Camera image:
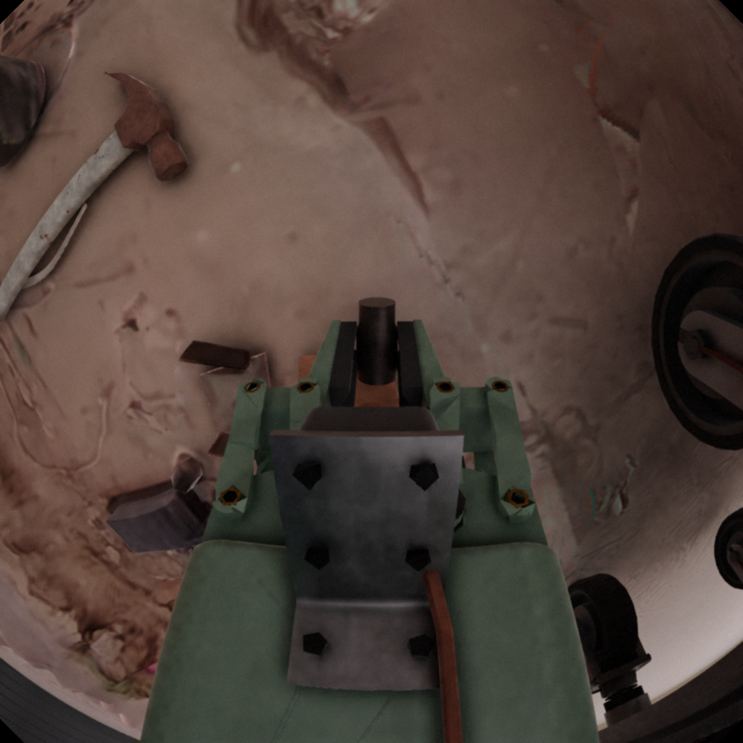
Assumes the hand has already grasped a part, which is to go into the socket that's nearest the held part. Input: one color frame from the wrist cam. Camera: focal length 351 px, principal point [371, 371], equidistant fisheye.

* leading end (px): [377, 375]
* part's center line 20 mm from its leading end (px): [376, 338]
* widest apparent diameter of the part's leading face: 40 px
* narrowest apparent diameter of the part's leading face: 19 px
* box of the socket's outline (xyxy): [353, 402, 391, 429]
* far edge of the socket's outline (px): [372, 402]
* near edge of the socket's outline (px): [371, 429]
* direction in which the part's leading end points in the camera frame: [0.01, 0.89, 0.45]
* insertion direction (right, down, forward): [-0.01, 0.79, 0.61]
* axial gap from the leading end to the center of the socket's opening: 29.5 mm
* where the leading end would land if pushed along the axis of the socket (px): [376, 417]
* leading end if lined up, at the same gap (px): [372, 373]
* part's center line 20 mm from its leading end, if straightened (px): [377, 342]
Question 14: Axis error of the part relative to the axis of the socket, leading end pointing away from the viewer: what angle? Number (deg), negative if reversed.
-11
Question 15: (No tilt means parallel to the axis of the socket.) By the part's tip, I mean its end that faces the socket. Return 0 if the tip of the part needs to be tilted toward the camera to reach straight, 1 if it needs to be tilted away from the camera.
1
